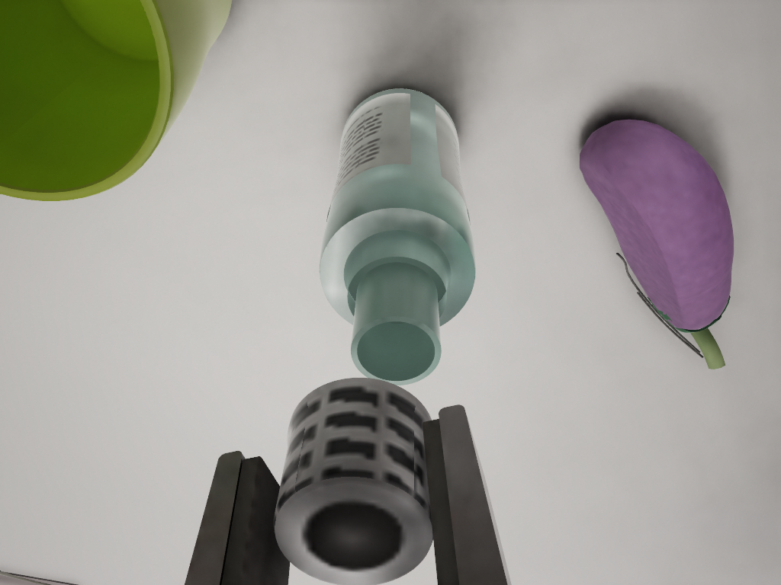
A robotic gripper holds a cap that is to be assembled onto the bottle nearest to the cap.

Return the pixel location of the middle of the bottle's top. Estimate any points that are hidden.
[395, 352]

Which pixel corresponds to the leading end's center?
[361, 436]

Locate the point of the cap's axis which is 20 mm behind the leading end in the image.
[354, 521]

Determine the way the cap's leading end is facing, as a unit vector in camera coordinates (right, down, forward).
[0.02, -0.49, 0.87]

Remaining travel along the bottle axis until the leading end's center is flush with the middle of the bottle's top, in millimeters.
26 mm

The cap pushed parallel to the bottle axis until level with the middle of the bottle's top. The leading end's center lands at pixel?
[367, 348]

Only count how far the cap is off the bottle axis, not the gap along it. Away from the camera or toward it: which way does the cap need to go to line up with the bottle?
away

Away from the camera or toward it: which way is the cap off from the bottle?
toward

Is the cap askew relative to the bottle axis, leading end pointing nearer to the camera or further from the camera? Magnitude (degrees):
further, 6°

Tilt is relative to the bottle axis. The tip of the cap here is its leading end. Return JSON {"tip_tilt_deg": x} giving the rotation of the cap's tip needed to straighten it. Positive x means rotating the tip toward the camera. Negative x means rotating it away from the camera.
{"tip_tilt_deg": 6}

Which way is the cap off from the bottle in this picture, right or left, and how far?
Left, 6 mm
